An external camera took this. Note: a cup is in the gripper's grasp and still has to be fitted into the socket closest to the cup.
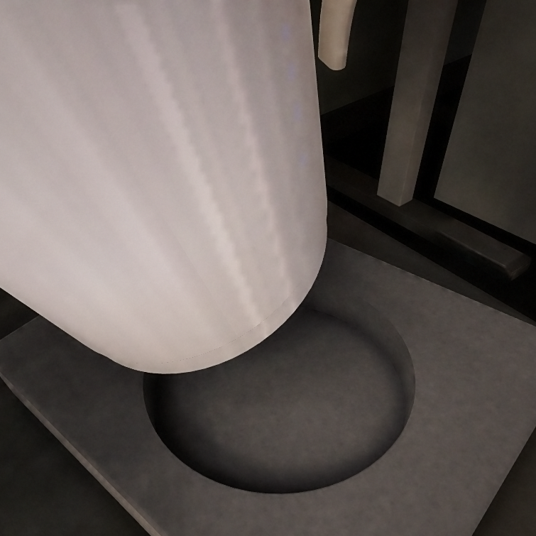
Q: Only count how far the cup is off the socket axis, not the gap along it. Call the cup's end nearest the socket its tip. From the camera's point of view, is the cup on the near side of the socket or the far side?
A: The far side.

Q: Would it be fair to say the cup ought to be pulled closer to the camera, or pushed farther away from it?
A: pulled

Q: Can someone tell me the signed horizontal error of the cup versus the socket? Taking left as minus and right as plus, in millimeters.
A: -16.6 mm

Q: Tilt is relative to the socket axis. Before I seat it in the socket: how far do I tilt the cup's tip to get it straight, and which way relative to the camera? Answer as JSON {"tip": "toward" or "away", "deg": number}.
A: {"tip": "toward", "deg": 12}

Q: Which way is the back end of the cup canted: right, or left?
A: It's canted left.

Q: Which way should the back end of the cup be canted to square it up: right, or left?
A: It should be canted right.

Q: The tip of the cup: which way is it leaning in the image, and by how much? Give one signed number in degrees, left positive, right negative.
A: -14°
